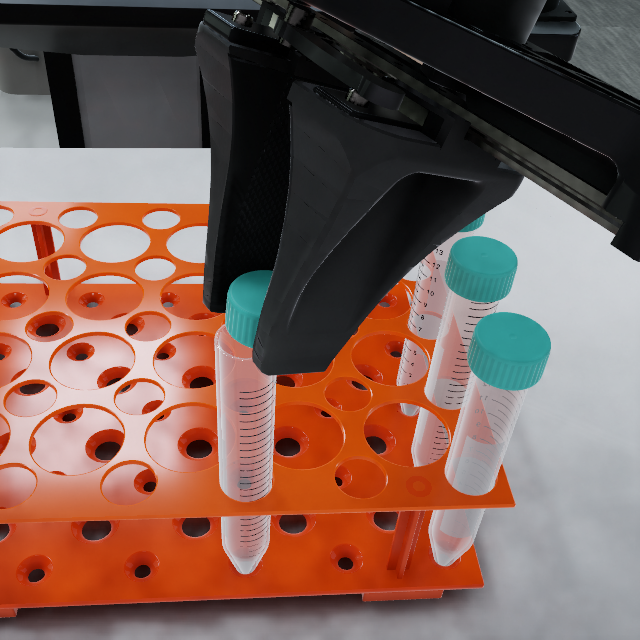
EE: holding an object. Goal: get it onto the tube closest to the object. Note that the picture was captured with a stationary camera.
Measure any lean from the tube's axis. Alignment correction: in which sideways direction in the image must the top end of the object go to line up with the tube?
Left
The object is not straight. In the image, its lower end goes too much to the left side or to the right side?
left
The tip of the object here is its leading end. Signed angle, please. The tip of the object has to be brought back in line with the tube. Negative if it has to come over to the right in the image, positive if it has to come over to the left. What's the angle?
-3°
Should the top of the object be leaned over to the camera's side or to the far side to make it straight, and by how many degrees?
To the camera's side, 2 degrees.
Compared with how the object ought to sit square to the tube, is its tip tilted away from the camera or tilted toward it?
Toward it
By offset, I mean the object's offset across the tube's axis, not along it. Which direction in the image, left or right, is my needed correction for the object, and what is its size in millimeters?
Left, 5.0 mm
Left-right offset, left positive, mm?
-5.0 mm
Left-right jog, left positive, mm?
5.0 mm
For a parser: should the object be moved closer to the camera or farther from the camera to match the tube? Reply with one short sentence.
It should be moved closer to the camera.
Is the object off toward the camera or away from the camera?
away from the camera
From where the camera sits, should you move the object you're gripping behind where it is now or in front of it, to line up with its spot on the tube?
In front
